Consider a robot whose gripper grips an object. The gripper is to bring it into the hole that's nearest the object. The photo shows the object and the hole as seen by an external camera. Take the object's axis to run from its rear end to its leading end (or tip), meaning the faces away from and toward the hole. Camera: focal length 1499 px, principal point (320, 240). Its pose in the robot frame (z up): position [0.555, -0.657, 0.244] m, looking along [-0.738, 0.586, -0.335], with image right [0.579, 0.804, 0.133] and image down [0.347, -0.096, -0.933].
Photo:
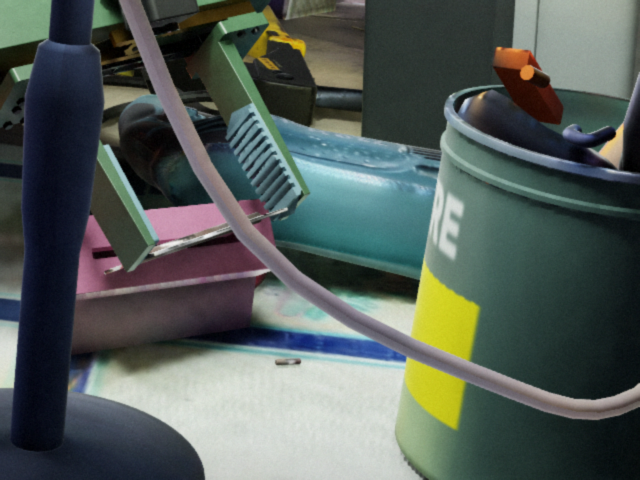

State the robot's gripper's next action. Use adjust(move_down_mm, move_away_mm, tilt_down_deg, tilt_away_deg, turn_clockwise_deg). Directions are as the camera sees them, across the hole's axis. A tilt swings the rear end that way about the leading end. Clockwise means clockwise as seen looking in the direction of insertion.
adjust(-2.7, 0.0, -1, 0, 10)
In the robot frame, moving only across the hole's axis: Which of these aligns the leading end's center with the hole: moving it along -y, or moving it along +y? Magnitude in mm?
1 mm -y
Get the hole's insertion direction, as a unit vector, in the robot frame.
[-0.84, 0.00, -0.54]
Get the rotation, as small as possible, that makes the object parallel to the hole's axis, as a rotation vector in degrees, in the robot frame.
[0, -1, 0]
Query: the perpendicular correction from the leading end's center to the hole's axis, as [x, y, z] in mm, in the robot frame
[-1.4, -0.6, 2.2]
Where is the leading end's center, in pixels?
(172, 250)
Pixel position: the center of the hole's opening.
(169, 245)
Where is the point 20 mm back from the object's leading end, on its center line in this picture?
(195, 241)
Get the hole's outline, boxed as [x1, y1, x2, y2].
[91, 231, 241, 258]
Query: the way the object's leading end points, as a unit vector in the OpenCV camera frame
[-0.56, 0.20, 0.80]
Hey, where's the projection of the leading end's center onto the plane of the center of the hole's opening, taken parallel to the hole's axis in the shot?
(171, 250)
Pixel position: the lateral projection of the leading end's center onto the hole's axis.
(170, 244)
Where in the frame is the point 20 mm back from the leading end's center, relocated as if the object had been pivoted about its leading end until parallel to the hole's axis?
(195, 240)
